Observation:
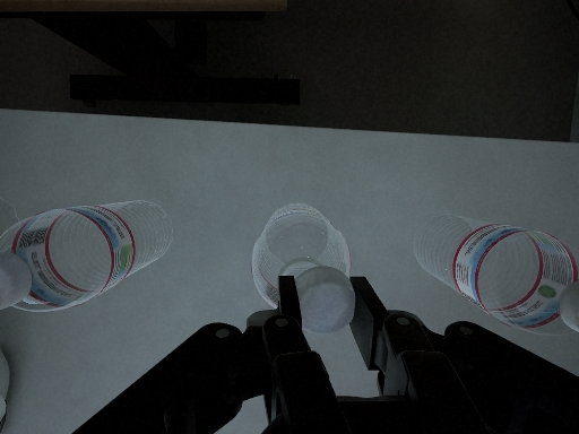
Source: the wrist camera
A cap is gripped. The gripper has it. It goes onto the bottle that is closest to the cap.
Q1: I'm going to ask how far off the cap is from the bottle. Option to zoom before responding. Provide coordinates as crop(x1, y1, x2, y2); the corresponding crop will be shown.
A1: crop(260, 250, 380, 370)
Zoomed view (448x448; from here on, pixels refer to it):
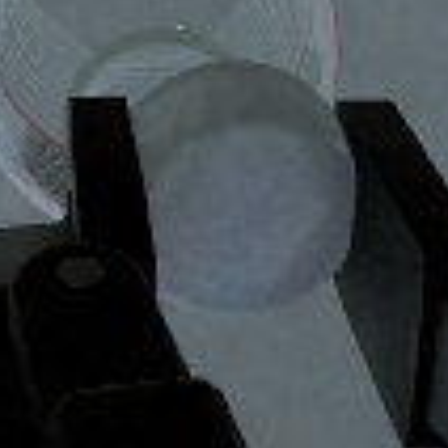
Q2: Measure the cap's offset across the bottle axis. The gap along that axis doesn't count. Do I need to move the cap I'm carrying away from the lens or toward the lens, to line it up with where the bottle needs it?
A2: I need to move it away from the lens.
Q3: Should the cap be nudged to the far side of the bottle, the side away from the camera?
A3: Yes
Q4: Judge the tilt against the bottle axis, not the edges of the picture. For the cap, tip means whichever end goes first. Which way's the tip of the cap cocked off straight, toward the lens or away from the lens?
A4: Toward
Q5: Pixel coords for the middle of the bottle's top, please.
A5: (164, 149)
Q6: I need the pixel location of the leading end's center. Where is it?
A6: (228, 166)
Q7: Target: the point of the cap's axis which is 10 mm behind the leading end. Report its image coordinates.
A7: (240, 211)
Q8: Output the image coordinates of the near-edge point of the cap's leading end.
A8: (208, 60)
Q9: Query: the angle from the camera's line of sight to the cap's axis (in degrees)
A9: 30
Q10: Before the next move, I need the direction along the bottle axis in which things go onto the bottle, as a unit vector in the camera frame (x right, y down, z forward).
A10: [0.00, -0.10, 1.00]
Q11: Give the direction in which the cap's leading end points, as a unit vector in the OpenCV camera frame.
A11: [-0.05, -0.30, 0.95]
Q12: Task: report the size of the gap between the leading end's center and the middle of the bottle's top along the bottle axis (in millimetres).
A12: 14.6
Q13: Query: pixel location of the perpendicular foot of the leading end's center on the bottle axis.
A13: (169, 185)
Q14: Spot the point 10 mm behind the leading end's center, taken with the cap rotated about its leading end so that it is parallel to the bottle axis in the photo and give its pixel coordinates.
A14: (235, 193)
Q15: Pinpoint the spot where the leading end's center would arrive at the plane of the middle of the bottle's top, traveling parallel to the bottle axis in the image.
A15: (219, 132)
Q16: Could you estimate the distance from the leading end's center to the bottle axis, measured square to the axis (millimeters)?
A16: 7.4
